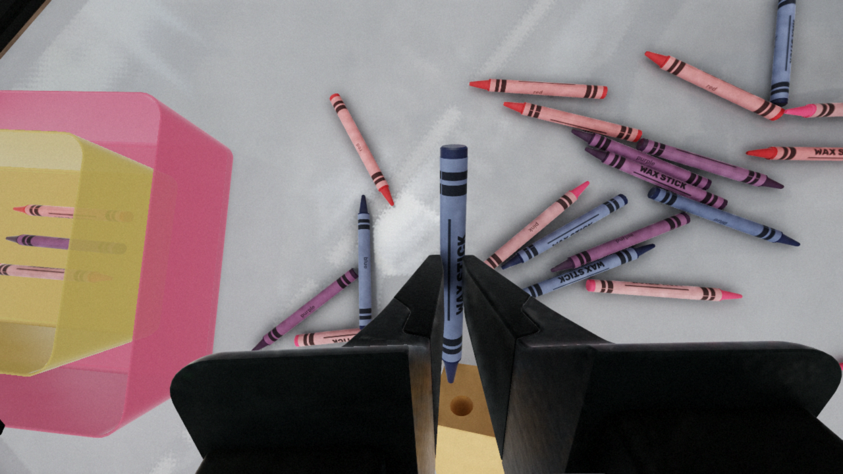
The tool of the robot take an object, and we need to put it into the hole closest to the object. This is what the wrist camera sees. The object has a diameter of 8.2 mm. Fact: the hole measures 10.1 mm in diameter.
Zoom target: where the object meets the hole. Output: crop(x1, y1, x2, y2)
crop(370, 320, 510, 460)
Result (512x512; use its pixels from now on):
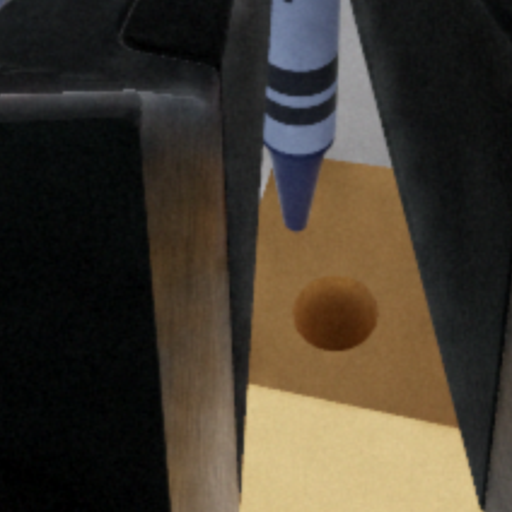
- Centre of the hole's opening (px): [335, 312]
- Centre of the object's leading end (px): [295, 225]
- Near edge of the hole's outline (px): [341, 351]
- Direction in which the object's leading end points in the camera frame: [0.03, 0.91, 0.40]
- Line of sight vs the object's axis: 42 deg
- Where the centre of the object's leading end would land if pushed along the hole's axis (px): [314, 340]
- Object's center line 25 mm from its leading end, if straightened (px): [266, 51]
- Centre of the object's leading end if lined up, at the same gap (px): [317, 197]
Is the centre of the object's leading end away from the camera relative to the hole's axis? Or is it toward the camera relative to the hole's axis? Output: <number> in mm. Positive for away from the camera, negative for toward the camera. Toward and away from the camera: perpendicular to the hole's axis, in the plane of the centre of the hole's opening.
-3.3
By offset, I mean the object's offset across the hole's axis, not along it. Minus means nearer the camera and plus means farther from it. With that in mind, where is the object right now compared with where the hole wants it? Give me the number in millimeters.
-3.3 mm
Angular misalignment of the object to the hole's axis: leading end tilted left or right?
Left
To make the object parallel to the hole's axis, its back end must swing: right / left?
Left
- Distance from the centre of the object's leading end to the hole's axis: 4.4 mm
